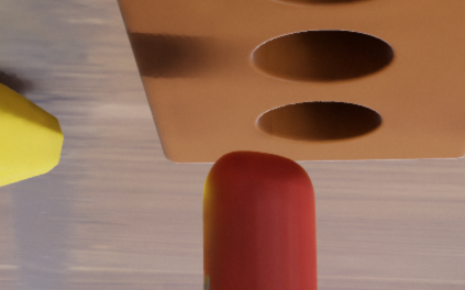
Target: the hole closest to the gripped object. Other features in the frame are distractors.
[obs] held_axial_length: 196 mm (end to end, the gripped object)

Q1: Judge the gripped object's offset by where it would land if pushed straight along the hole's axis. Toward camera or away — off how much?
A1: 2.2 mm toward the camera.

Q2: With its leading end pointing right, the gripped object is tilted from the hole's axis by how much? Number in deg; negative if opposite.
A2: 5

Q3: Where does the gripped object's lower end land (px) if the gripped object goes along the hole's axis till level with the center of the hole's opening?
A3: [255, 54]

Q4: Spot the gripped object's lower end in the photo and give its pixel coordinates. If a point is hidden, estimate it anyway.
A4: [258, 156]

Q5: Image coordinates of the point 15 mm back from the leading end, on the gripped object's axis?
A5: [250, 265]

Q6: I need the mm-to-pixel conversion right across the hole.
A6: 7.1

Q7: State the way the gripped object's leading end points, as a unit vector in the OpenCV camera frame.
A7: [0.10, -0.89, 0.44]

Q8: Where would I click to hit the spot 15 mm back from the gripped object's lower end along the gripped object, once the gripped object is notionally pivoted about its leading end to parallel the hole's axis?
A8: [260, 266]

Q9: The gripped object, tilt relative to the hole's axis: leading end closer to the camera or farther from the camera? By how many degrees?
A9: farther, 1°

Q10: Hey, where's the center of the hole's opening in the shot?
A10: [321, 58]

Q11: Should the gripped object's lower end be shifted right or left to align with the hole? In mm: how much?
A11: right, 9.3 mm

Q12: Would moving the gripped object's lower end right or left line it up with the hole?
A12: right

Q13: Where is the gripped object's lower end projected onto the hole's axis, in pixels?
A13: [326, 160]

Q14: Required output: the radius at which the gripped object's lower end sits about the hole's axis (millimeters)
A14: 9.6 mm
